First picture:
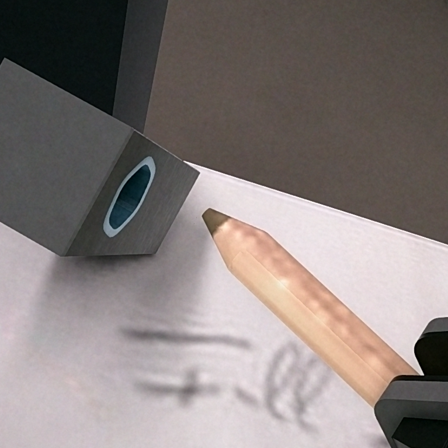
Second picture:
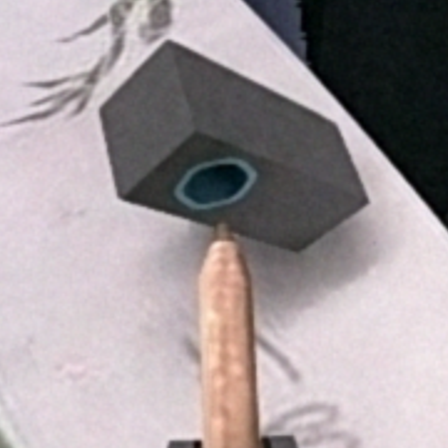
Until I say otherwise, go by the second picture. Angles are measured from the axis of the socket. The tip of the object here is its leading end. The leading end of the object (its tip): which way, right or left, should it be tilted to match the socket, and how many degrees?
Left, 13.1°

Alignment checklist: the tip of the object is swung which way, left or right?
right

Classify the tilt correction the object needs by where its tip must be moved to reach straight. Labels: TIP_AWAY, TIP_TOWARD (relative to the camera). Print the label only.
TIP_AWAY

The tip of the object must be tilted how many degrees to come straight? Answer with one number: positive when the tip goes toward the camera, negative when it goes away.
-5.6°

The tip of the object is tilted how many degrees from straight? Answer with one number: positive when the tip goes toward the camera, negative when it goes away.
+5.6°

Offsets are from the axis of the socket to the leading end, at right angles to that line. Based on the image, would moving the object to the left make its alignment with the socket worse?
Yes

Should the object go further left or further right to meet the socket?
right

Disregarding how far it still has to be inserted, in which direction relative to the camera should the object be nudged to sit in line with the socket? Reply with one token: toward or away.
away
